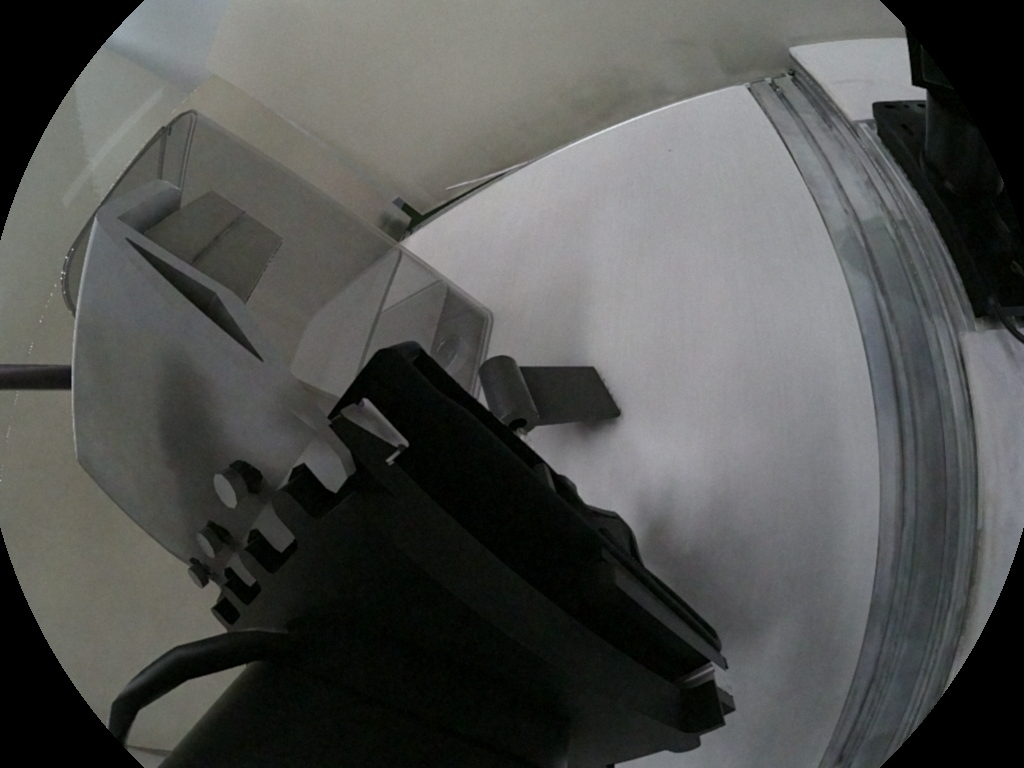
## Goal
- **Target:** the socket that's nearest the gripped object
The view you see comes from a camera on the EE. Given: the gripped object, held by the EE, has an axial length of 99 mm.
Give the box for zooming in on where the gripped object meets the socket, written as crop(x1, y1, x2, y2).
crop(470, 380, 570, 480)
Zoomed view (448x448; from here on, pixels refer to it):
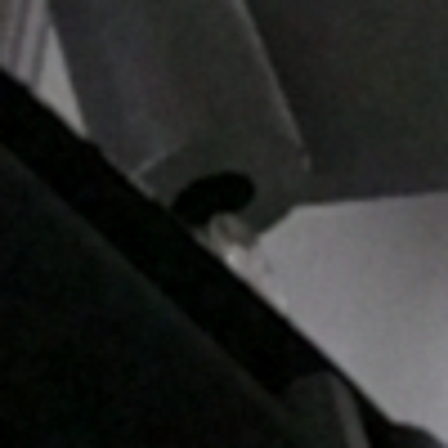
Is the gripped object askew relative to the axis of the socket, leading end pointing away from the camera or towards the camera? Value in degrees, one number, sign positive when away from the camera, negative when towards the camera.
+7
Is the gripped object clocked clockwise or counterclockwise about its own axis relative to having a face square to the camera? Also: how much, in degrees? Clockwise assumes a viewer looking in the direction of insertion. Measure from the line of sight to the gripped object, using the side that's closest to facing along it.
Can't tell exactly from this view: somewhere between 43° clockwise and 6° clockwise. I'd look again from closer, or from another side.
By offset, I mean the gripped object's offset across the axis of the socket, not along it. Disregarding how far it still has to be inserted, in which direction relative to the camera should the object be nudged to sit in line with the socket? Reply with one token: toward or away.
away
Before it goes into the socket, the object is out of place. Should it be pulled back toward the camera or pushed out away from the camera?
Pushed out
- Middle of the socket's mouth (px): (212, 200)
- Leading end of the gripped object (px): (221, 219)
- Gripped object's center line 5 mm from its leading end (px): (233, 250)
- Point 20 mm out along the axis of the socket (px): (262, 336)
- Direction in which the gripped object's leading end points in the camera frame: [-0.26, -0.62, 0.74]
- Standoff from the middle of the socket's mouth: 8.1 mm
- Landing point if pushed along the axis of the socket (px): (201, 164)
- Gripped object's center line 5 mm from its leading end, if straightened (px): (234, 254)
